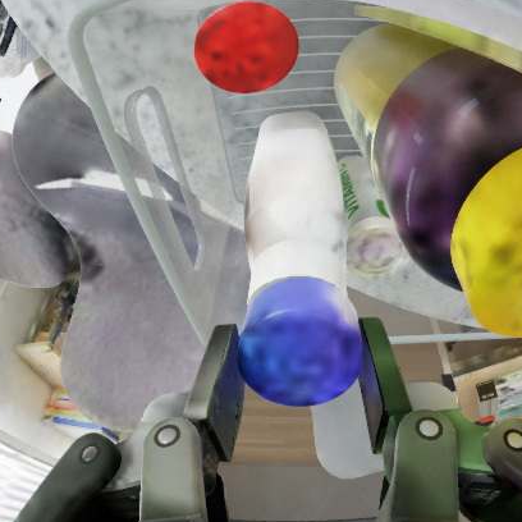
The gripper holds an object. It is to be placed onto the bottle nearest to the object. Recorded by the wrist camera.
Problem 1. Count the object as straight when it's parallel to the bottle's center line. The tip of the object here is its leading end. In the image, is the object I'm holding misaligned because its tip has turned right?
Yes
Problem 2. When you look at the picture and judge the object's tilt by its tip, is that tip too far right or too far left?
The tip is too far right.
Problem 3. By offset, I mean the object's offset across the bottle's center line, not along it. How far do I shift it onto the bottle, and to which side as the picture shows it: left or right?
1 mm to the left
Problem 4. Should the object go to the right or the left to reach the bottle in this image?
The left
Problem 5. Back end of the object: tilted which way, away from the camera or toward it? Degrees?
Toward the camera, 18.2°
